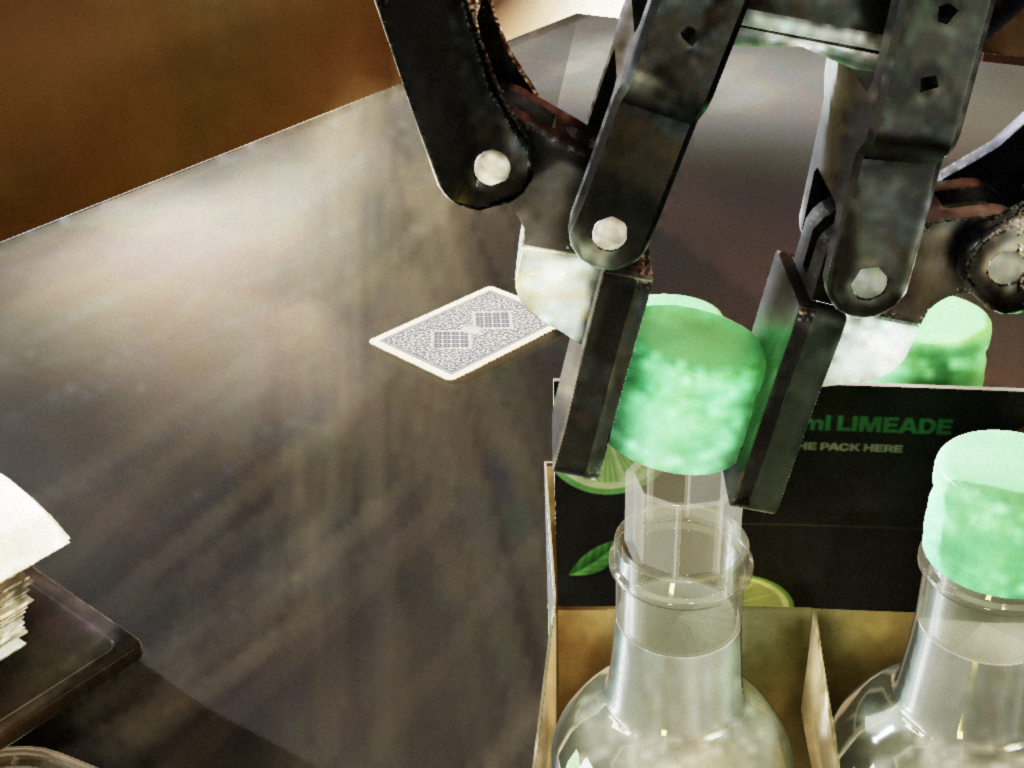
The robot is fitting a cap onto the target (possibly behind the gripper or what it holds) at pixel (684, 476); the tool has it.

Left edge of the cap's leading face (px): (594, 417)
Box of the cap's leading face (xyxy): [594, 394, 740, 476]
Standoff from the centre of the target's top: 9.8 mm
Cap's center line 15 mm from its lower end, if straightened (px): (670, 354)
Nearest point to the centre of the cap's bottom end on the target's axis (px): (686, 428)
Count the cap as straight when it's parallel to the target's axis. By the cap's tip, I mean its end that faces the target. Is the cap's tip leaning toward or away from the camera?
It's leaning toward the camera.
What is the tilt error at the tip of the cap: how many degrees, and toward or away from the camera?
2° toward the camera
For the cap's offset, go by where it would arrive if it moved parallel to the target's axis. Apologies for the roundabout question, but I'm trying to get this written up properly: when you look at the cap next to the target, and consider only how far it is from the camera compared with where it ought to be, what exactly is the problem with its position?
It's too close to the camera
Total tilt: 12°
